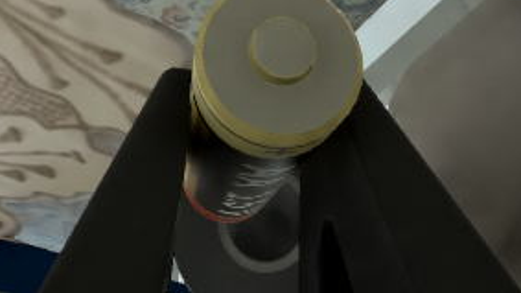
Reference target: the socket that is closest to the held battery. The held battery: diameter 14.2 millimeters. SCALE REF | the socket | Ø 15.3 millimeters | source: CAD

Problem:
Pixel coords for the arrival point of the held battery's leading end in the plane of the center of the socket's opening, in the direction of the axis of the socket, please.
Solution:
(236,214)
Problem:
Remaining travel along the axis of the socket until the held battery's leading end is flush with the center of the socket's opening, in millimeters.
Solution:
Can't tell exactly when looking along the axis: roughly 26 to 39 mm. A look from the side would help.
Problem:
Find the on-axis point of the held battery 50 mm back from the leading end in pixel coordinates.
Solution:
(284,46)
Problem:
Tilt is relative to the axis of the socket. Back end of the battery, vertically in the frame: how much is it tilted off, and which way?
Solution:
4°, down
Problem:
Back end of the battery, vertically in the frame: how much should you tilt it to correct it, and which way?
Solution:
4°, up
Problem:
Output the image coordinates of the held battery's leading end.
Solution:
(228,171)
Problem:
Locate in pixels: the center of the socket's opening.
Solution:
(265,216)
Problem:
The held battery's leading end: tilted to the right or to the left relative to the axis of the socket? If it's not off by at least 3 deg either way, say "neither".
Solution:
Left
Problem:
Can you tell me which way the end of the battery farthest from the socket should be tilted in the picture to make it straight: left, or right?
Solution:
Left
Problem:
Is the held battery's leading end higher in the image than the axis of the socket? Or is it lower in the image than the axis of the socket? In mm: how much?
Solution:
Higher, 0.4 mm
